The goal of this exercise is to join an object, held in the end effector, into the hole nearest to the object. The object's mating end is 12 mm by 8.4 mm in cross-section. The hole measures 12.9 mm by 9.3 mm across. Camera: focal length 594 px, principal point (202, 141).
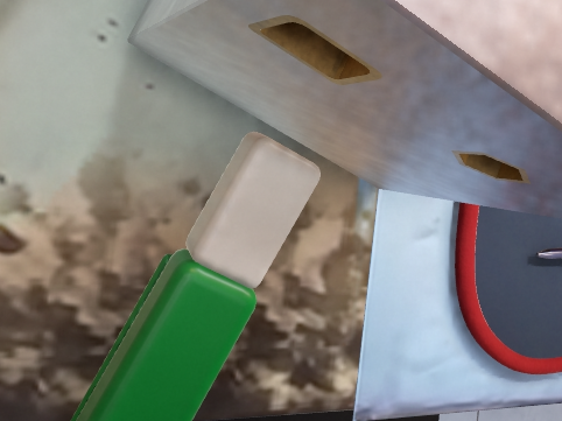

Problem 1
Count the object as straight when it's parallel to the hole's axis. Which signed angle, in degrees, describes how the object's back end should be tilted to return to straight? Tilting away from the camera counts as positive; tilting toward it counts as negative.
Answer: -10°
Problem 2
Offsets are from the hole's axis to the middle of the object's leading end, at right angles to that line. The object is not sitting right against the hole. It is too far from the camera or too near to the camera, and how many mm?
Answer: Too far from the camera, by 2 mm.
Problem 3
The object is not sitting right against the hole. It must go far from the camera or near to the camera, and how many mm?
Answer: Near to the camera, by 2 mm.
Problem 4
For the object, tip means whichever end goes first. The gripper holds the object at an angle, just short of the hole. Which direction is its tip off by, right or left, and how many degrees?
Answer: Right, 5 degrees
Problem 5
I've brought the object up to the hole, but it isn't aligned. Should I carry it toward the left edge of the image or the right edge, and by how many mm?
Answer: The left edge, 2 mm
